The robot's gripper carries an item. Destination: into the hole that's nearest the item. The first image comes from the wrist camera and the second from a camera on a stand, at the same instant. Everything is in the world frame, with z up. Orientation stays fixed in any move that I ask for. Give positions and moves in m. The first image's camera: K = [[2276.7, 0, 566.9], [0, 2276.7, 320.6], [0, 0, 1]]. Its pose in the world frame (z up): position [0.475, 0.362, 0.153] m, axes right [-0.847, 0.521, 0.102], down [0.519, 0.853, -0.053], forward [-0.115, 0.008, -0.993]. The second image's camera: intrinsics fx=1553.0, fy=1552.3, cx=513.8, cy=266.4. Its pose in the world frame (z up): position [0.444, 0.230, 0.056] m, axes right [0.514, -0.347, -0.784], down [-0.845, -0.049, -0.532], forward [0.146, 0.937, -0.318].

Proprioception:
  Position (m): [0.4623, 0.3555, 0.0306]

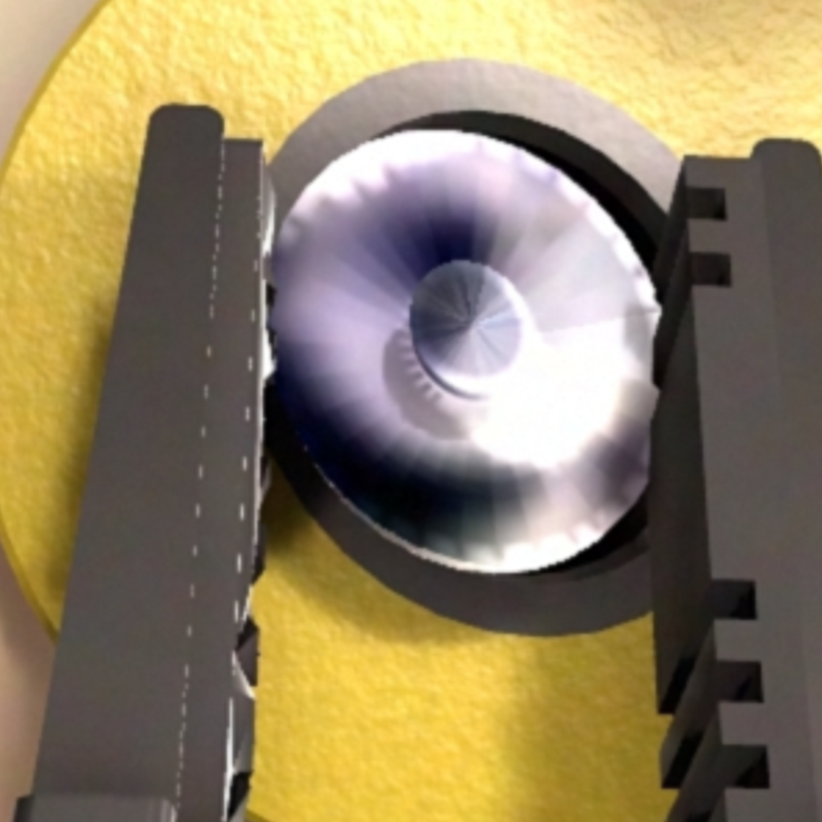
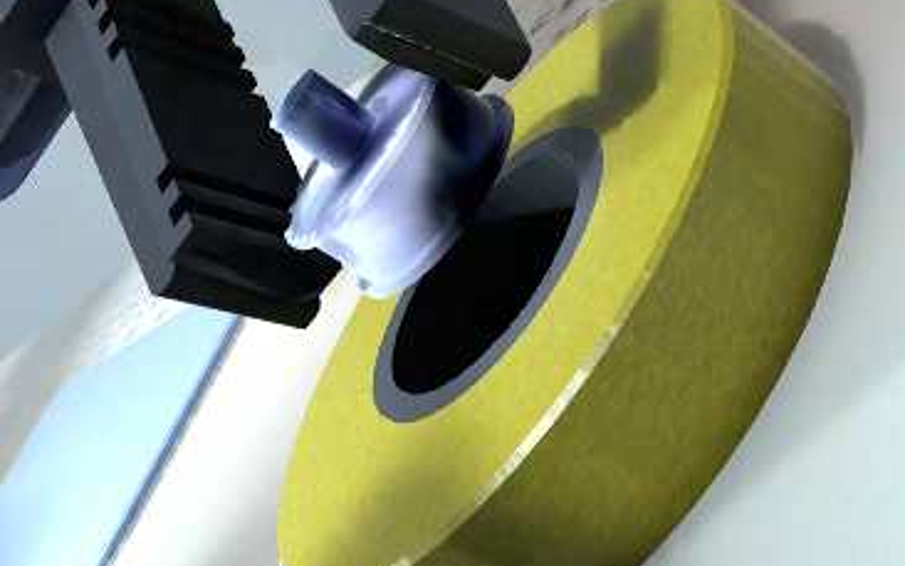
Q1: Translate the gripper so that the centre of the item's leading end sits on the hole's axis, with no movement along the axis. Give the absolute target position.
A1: [0.4591, 0.3556, 0.0306]

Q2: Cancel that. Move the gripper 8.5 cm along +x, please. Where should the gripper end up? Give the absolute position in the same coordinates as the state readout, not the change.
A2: [0.5473, 0.3555, 0.0306]
